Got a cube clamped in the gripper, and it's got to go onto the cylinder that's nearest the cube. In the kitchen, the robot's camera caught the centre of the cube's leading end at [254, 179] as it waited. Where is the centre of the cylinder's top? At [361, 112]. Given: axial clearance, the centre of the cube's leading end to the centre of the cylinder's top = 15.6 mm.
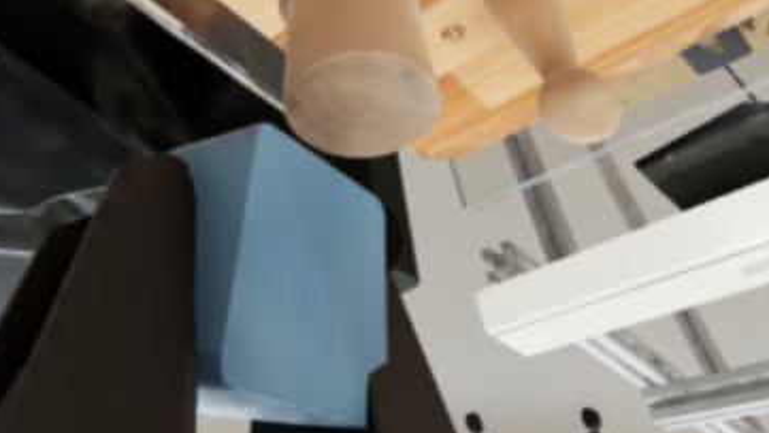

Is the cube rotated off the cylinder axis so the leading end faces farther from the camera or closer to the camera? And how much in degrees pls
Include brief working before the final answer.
If it were straight, the cube would be seen about 56° from end-on
It's seen about 68° from end-on
Its tail end leans 68 - 56 = 12° farther from the camera, so its leading end points closer to the camera
=> 12° closer
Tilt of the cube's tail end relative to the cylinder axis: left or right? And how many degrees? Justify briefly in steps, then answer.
Leading end at [254, 179]
20 mm back along its center line: [232, 324]
If it were straight, that would be at [243, 315]
The difference has a component of 13.7 px left
At about 7.51 px/mm, that's 13.7 / 7.51 = 1.8 mm
Its tail end leans asin(1.8 / 20) = 5° that way, so its leading end points right
=> 5° left
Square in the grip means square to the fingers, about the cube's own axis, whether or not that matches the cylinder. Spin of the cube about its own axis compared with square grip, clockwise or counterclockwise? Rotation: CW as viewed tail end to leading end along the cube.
clockwise
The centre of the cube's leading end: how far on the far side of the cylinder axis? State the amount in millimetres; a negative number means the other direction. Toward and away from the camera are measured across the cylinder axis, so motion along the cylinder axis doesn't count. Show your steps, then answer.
Leading end at [254, 179], cylinder at [361, 112]
Gap along the axis ≈ 15.6 mm
Pushed straight on, it lands at [260, 104]
Its miss has a component of 6.6 px closer to the camera
Scale that way ≈ 3.73 px/mm
Offset = 6.6 / 3.73 = 1.8 mm
=> -1.8
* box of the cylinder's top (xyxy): [283, 55, 440, 160]
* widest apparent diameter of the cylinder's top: 158 px
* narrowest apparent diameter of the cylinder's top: 105 px
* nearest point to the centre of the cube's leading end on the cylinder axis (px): [370, 188]
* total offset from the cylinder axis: 18.4 mm
